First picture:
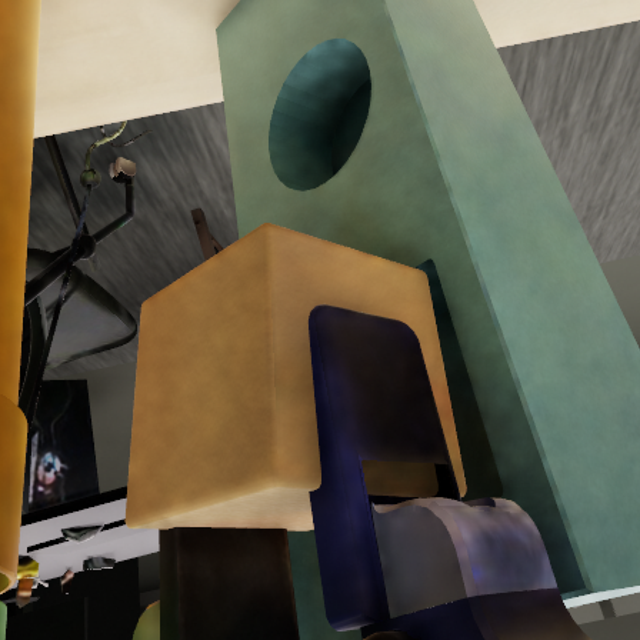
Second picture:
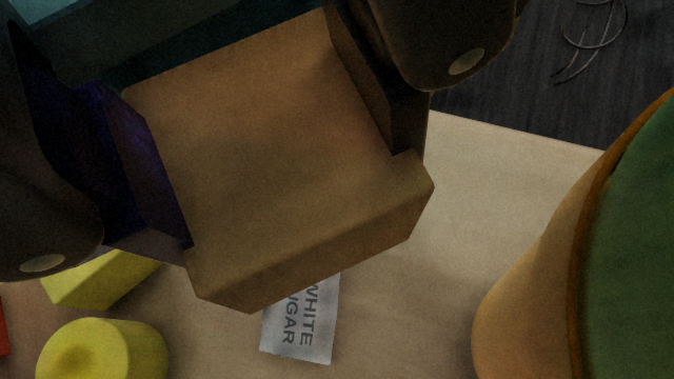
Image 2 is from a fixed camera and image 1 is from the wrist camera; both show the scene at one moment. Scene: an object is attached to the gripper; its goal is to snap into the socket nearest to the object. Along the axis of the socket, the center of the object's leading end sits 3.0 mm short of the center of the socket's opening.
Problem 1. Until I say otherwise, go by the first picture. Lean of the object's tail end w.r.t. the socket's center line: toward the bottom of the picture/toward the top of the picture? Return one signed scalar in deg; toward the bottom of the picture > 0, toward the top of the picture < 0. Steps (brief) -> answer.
Leading end at (368, 401)
30 mm back along its center line: (230, 379)
If it were straight, that would be at (228, 389)
The difference has a component of 9.5 px toward the top of the picture
At about 7.0 px/mm, that's 9.5 / 7.0 = 1.4 mm
Its tail end leans asin(1.4 / 30) = 3° that way, so its leading end points toward the bottom of the picture
Answer: -3
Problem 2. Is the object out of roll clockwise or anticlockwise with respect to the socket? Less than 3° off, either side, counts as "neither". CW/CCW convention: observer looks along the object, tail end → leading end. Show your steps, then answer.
Across its leading end, its midline runs from (356, 304) to (382, 516)
Matched to the socket, that would run from (350, 307) to (388, 514)
So it's rolled about 5° clockwise
Answer: Clockwise
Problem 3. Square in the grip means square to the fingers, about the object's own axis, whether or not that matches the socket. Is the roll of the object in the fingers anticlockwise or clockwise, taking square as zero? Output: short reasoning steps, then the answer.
Across its leading end, its midline runs from (356, 304) to (382, 516)
Square in the fingers, that would run from (350, 308) to (389, 513)
So it's rolled about 6° clockwise
Answer: Clockwise
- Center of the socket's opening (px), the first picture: (380, 406)
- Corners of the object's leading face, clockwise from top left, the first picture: (294, 334), (428, 270), (472, 497), (307, 531)
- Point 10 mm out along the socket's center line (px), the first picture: (339, 402)
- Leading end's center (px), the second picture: (248, 95)
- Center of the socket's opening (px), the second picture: (241, 81)
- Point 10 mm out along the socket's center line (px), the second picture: (261, 121)
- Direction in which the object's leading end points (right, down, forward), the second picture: [-0.43, -0.86, 0.29]
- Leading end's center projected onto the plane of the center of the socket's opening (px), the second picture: (242, 83)
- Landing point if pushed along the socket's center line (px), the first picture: (380, 402)
